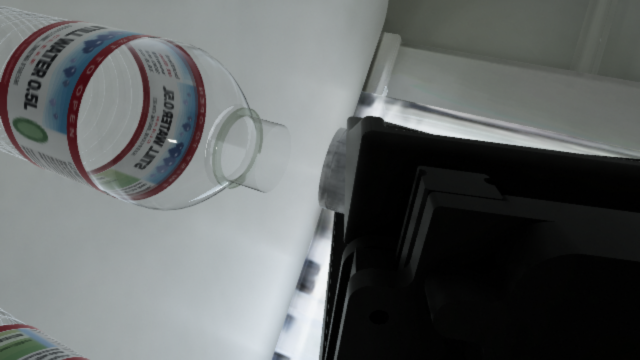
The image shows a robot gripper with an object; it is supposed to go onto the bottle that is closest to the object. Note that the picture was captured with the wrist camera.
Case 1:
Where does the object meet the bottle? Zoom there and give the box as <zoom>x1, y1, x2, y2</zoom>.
<zoom>180, 20, 430, 270</zoom>
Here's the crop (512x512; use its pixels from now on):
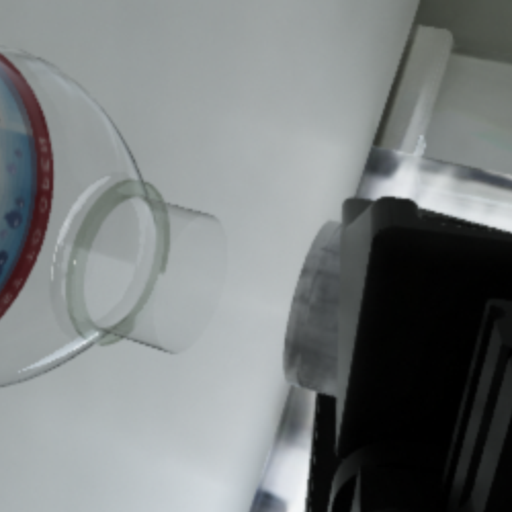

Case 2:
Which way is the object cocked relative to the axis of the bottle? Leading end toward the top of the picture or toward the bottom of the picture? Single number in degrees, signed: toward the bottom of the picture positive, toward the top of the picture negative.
+2

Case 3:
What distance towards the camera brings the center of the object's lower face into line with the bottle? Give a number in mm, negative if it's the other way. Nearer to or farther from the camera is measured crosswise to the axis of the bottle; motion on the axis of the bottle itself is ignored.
+5.8

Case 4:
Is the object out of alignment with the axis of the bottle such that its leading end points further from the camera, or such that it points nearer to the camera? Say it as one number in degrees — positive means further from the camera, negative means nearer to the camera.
-5
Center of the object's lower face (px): [312, 303]
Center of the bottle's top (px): [126, 264]
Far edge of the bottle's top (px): [165, 275]
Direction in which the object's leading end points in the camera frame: [-0.94, -0.25, 0.24]

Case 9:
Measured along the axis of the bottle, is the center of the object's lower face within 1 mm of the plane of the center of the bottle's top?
No
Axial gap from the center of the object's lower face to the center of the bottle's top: 32.9 mm
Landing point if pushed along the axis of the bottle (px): [146, 254]
